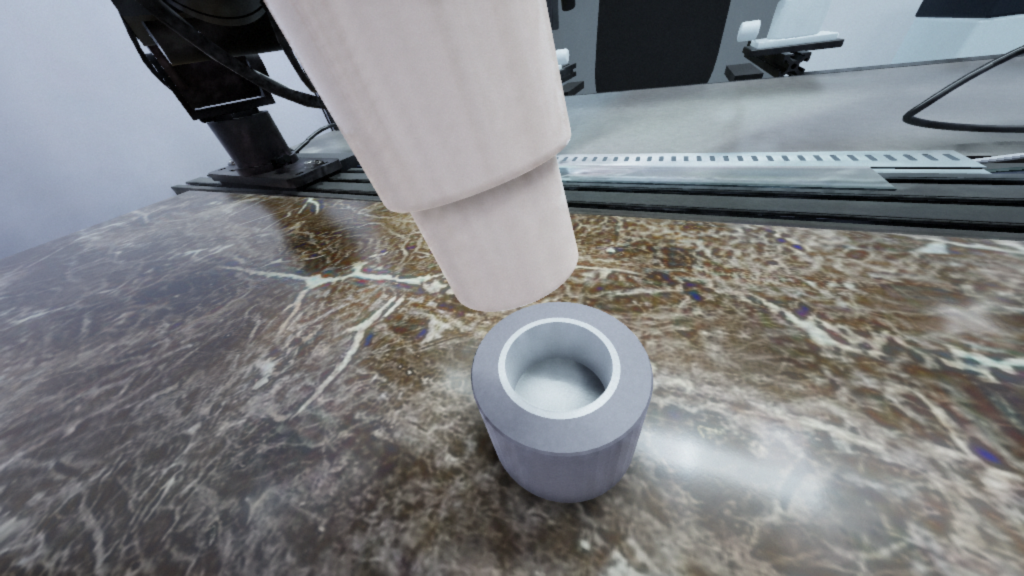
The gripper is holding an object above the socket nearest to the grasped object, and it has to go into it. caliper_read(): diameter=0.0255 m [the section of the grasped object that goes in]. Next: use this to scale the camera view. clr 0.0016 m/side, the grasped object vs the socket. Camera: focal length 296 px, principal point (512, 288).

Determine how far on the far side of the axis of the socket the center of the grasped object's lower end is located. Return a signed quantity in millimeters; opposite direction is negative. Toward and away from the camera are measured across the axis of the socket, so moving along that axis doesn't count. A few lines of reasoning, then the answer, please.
Lower end at (516, 273), socket at (557, 360)
Gap along the axis ≈ 32.5 mm
Pushed straight in, it lands at (531, 369)
Its miss has a component of 6.4 px toward the camera
Scale that way ≈ 3.11 px/mm
Offset = 6.4 / 3.11 = 2.1 mm
Final answer: -2.1

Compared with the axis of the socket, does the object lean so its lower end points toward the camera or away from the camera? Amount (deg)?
7° toward

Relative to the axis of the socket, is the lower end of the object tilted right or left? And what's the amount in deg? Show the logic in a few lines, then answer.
Lower end at (516, 273)
30 mm back along its center line: (452, 105)
If it were straight, that would be at (488, 96)
The difference has a component of 40.2 px left
At about 7.01 px/mm, that's 40.2 / 7.01 = 5.7 mm
Its rear end leans asin(5.7 / 30) = 11° that way, so its lower end points right
Final answer: 11° right

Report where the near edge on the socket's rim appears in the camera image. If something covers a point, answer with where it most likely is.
(564, 411)

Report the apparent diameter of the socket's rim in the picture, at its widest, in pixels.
108

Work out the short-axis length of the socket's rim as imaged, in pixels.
89

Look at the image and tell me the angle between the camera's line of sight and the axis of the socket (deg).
36

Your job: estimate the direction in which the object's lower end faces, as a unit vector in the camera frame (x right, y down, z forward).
[0.32, 0.80, 0.51]
